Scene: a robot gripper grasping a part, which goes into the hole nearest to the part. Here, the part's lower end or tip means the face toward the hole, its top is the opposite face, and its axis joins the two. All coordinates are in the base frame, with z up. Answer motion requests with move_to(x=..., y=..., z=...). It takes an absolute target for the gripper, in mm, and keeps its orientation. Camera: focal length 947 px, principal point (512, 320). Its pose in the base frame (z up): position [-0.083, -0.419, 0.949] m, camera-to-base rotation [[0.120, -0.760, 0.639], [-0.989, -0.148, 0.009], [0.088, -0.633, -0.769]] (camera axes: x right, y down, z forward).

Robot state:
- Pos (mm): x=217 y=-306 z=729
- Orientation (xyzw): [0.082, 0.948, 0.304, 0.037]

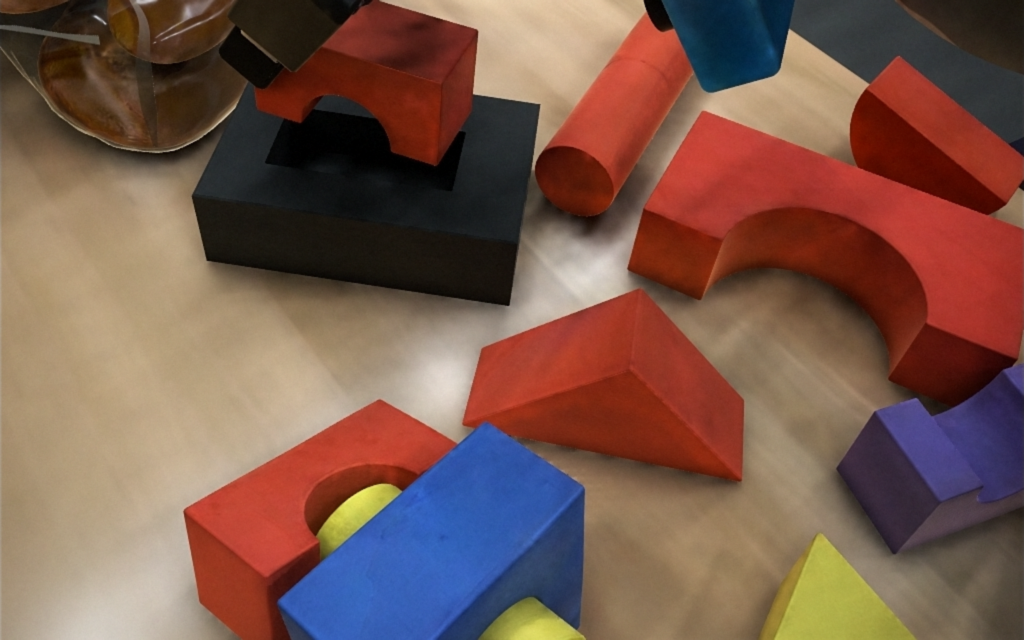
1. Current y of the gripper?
-306
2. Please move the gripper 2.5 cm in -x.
move_to(x=192, y=-306, z=729)
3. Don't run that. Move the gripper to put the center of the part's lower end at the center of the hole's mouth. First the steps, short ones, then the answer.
Now at x=217 y=-306 z=729
Move by x=3 y=0 z=-21
x: 217 + 3 = 220
y: -306 + 0 = -306
z: 729 - 21 = 708
Answer: move_to(x=220, y=-306, z=708)
